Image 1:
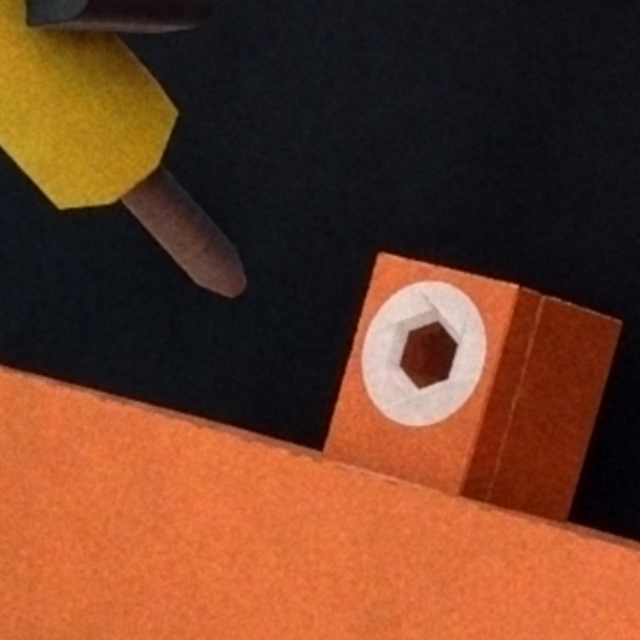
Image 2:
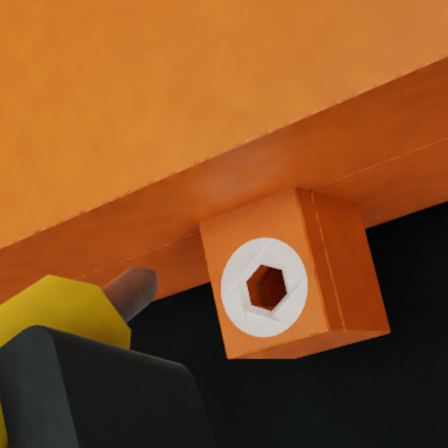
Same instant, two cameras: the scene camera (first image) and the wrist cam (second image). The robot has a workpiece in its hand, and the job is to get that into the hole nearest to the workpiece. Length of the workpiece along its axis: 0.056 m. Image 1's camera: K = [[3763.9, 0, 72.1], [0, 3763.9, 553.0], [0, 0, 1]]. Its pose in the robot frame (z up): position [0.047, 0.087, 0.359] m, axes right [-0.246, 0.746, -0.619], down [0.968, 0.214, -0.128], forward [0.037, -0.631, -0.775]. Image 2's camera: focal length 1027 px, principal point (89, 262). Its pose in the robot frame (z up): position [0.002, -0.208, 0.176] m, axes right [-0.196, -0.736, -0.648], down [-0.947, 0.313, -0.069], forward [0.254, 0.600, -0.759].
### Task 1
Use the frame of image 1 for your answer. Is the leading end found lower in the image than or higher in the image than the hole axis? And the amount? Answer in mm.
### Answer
higher, 0.6 mm

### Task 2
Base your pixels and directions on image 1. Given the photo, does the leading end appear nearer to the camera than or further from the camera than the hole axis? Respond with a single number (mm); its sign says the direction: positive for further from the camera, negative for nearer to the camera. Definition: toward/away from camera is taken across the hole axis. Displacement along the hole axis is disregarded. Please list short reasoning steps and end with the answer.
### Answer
Image 1: leading end at (236, 288), hole at (423, 353)
Image 2: leading end at (150, 276), hole at (263, 287)
Let g be the gap along the axis, d the offset away from image 1's camera, and s the offset downward in image 1
s ≈ -0.6 mm
In image 1 it looks 18.9 mm out along the axis: 0.57 g + 0.82 d = 18.9
In image 2 it looks 14.1 mm out along the axis: 0.51 g - 0.81 d + 0.27 s = 14.1
Solving: g = 30.7 mm, d = 1.7 mm
Final answer: 1.7

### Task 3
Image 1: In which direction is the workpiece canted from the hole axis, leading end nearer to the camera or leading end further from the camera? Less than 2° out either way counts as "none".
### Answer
nearer

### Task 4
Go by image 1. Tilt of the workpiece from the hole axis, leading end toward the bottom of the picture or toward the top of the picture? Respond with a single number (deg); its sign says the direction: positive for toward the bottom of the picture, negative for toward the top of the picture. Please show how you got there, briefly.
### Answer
Leading end at (236, 288)
30 mm back along its center line: (66, 98)
If it were straight, that would be at (41, 227)
The difference has a component of 131.8 px toward the top of the picture
At about 11.11 px/mm, that's 131.8 / 11.11 = 11.9 mm
Its back end leans asin(11.9 / 30) = 23° that way, so its leading end points toward the bottom of the picture
Final answer: 23
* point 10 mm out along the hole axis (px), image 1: (368, 336)
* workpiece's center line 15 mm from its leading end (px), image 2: (100, 315)
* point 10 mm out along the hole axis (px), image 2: (226, 284)
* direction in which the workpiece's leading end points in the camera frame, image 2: [0.43, -0.29, 0.86]
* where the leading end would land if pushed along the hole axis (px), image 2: (273, 288)
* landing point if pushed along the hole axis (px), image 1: (411, 343)
